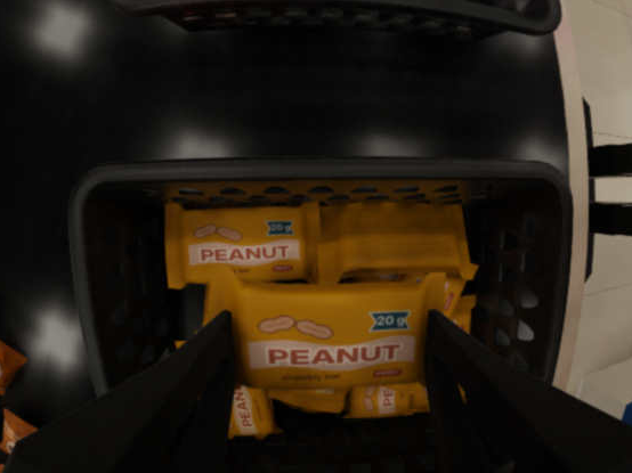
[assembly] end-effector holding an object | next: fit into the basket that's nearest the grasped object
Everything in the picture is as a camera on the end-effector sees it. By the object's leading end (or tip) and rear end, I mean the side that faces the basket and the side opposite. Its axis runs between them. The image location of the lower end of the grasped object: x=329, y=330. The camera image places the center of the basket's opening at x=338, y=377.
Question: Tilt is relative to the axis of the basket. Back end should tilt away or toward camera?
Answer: toward
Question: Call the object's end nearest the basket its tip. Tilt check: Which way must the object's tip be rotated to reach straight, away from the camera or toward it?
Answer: The tip must be rotated 3° away from the camera.
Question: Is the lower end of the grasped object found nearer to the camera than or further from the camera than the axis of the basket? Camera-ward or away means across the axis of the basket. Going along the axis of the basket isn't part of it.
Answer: Nearer
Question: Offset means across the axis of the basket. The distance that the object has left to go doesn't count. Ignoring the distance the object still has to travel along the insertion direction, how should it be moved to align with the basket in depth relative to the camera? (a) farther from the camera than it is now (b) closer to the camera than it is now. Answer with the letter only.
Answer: a
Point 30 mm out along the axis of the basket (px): x=350, y=426
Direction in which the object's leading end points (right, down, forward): [-0.07, -0.07, 0.99]
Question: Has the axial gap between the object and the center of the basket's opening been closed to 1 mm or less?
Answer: No
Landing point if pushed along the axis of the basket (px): x=328, y=323
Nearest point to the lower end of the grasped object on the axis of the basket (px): x=340, y=386
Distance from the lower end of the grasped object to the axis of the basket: 22.1 mm
